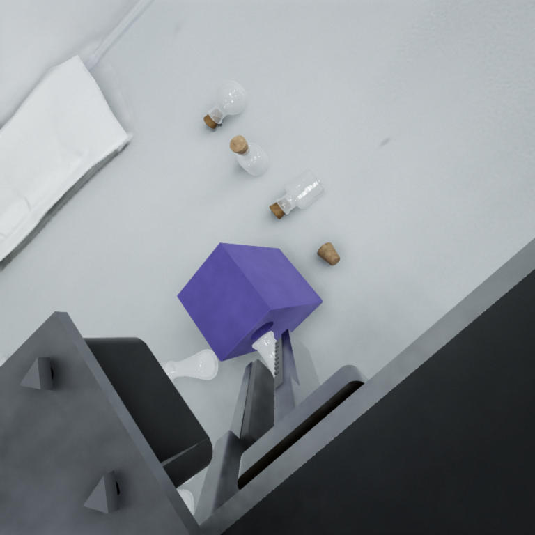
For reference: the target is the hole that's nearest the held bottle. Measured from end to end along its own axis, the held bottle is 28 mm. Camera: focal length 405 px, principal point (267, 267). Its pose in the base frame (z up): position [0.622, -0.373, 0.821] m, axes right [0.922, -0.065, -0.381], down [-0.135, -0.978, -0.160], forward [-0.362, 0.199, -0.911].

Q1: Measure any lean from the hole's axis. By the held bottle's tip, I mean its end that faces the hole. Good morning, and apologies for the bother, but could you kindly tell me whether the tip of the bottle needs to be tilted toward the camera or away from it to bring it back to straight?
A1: Away

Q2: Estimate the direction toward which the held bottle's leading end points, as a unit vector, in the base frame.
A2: [-0.54, 0.83, 0.12]

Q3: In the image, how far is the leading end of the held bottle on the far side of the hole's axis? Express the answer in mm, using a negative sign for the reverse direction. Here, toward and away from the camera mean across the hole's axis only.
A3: -3.4

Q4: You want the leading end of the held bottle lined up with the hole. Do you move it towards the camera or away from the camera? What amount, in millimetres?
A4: away, 3.4 mm

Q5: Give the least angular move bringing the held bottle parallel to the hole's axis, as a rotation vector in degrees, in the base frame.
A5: [-5, -4, 2]

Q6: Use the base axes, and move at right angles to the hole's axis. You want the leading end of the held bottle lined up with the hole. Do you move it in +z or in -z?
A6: -z

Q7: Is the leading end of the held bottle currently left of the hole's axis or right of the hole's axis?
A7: left

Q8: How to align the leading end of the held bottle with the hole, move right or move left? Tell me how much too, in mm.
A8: right, 1.9 mm
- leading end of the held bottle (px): (261, 337)
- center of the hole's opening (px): (261, 330)
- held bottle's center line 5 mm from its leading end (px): (268, 347)
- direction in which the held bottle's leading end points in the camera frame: [-0.60, -0.76, 0.26]
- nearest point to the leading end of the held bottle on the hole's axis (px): (266, 336)
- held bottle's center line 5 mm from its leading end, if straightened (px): (268, 347)
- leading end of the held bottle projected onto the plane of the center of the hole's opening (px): (257, 331)
